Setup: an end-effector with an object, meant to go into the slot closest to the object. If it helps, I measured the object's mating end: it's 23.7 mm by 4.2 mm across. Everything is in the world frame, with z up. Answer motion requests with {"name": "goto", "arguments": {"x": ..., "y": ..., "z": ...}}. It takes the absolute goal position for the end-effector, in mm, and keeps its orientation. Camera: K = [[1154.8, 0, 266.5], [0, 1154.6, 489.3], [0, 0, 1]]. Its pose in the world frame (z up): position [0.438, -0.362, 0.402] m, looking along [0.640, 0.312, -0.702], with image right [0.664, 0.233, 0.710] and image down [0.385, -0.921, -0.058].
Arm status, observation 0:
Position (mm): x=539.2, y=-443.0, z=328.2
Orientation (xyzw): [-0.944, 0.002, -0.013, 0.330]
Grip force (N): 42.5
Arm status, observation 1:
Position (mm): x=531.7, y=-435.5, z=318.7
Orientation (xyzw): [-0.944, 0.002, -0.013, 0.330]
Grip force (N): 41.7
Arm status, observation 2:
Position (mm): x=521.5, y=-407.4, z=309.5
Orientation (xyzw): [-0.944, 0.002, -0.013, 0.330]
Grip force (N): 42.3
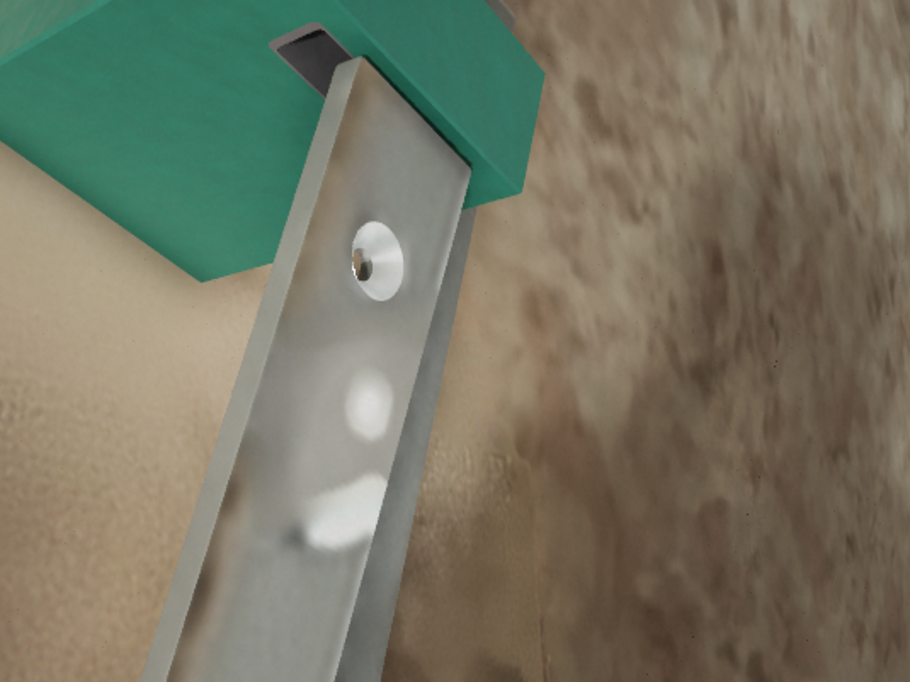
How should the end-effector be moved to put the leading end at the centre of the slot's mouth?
{"name": "goto", "arguments": {"x": 519.1, "y": -405.7, "z": 304.5}}
